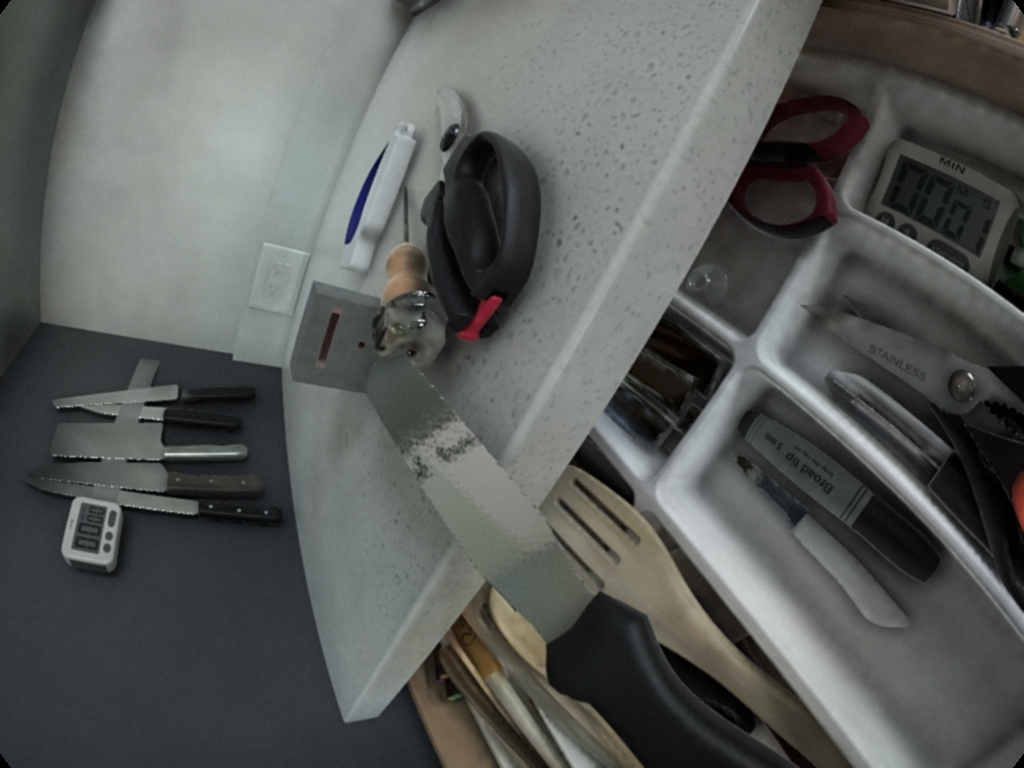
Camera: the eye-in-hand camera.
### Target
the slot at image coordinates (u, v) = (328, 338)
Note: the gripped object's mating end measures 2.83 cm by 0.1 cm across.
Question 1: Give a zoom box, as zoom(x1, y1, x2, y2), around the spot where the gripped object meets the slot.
zoom(200, 210, 520, 530)
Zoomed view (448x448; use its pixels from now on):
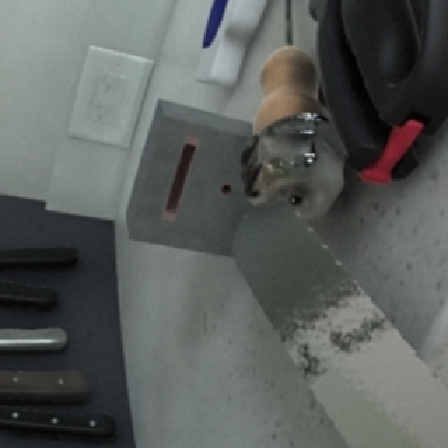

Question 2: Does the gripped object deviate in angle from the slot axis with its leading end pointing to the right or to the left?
Left

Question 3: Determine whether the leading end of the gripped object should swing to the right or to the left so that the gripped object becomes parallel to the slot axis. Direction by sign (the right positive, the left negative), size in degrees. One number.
4

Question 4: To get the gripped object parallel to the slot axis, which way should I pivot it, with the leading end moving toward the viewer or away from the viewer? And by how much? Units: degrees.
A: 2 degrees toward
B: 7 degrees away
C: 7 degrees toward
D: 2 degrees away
B

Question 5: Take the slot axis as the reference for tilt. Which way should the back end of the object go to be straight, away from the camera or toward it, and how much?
Toward the camera, 7 degrees.

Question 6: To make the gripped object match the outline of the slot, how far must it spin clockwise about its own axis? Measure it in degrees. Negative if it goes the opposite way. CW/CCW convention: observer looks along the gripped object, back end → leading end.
-18

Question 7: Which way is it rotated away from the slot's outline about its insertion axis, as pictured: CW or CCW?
CW

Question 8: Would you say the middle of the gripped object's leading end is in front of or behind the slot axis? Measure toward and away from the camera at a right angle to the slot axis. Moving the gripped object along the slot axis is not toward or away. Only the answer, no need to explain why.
In front

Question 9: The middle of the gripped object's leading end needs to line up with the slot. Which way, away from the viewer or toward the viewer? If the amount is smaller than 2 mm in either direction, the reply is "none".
Away

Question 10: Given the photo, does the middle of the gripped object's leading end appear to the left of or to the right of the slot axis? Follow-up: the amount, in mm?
19 mm right

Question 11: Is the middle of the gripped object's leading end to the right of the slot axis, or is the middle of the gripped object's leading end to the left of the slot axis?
Right

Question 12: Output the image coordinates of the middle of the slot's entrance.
(179, 179)

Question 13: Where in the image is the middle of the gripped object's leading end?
(247, 212)

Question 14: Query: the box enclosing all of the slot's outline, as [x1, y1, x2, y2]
[164, 143, 196, 214]

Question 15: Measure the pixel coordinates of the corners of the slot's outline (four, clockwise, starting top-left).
(185, 143), (196, 145), (175, 214), (164, 211)

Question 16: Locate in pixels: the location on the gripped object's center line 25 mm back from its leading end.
(274, 251)

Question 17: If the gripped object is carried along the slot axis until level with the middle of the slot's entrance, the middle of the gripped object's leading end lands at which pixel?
(216, 154)
